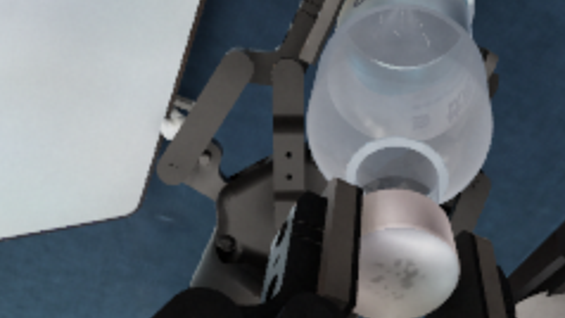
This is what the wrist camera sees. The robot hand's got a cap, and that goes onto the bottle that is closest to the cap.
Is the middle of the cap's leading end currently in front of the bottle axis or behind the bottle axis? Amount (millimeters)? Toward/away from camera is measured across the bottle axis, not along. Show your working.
Leading end at [391, 238], bottle at [396, 181]
Gap along the axis ≈ 34.3 mm
Pushed straight on, it lands at [395, 156]
Its miss has a component of 24.1 px toward the viewer
Scale that way ≈ 2.71 px/mm
Offset = 24.1 / 2.71 = 8.9 mm
=> in front, 8.9 mm
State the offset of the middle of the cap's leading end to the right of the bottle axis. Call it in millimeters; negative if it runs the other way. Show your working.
Leading end at [391, 238], bottle at [396, 181]
Gap along the axis ≈ 34.3 mm
Pushed straight on, it lands at [395, 156]
Its miss has a component of 2.5 px to the left
Scale that way ≈ 3.38 px/mm
Offset = 2.5 / 3.38 = 0.7 mm
=> -0.7
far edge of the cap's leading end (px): [389, 282]
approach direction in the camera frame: [0.04, -0.70, 0.72]
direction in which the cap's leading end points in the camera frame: [-0.07, -0.63, 0.78]
